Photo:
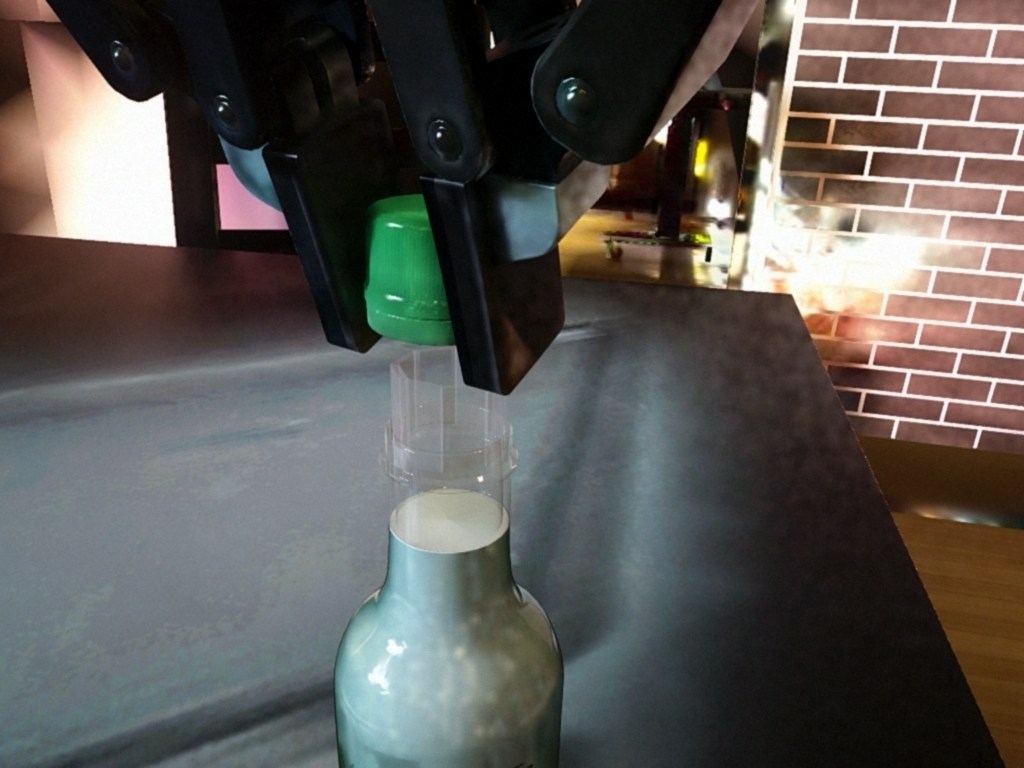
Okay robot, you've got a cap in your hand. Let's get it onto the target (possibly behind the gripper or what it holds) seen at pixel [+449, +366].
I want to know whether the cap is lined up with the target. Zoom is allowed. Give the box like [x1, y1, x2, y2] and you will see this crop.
[350, 230, 570, 450]
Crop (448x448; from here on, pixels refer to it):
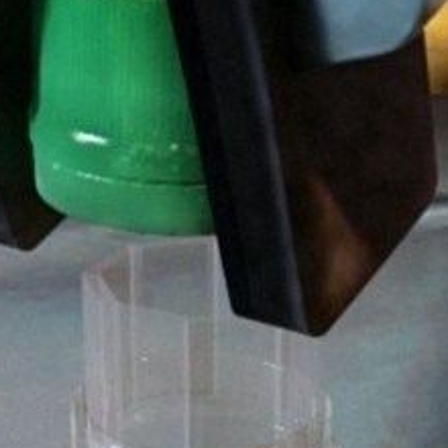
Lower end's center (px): (188, 186)

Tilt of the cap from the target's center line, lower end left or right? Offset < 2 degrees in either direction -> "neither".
neither

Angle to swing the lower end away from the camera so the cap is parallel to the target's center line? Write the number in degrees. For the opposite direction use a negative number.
0
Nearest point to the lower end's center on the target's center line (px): (201, 181)
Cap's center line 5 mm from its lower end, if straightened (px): (187, 129)
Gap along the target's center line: 8.8 mm
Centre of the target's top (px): (202, 277)
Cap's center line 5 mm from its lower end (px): (188, 129)

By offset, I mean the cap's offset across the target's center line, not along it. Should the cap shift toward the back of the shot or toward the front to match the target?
Toward the back

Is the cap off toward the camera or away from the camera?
toward the camera
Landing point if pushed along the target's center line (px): (188, 284)

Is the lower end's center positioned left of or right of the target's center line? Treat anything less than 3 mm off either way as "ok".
ok

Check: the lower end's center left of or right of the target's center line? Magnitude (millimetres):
1.2 mm left
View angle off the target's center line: 69 degrees
